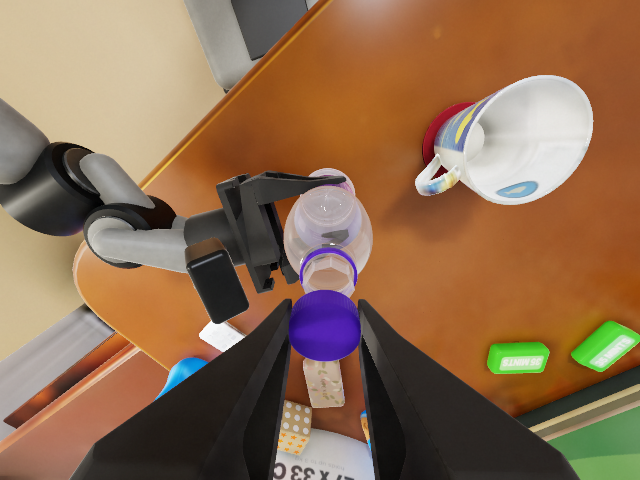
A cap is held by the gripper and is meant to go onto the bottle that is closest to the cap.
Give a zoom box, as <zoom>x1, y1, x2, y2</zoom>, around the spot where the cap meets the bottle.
<zoom>270, 240, 410, 380</zoom>
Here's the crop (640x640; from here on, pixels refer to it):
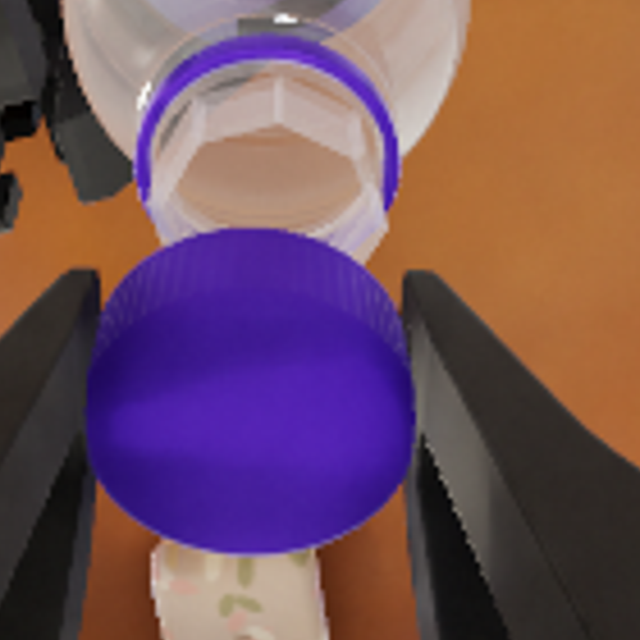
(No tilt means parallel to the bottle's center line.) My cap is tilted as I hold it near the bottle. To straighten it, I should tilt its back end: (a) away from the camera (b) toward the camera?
b
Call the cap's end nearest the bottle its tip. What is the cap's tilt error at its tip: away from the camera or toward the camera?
The tip is off by 3° toward the camera.
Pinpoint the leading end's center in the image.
(249, 353)
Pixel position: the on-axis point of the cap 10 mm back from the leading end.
(249, 431)
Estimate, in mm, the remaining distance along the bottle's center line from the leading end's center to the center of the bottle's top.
11.1 mm
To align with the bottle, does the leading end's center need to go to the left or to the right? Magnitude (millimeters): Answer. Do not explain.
1.7 mm right
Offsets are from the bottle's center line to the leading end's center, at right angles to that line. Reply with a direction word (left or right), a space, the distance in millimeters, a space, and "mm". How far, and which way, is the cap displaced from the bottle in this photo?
left 1.7 mm
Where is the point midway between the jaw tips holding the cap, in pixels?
(251, 318)
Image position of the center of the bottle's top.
(268, 218)
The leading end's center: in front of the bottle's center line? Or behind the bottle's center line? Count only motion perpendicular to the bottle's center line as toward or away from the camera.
Behind
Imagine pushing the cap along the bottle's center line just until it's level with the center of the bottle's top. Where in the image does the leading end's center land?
(250, 283)
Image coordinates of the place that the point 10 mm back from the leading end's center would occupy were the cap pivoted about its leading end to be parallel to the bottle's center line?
(248, 427)
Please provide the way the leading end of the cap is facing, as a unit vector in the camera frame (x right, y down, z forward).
[0.02, -0.42, 0.91]
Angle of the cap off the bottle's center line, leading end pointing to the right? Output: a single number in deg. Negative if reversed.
0
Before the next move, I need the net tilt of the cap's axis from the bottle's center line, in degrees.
3
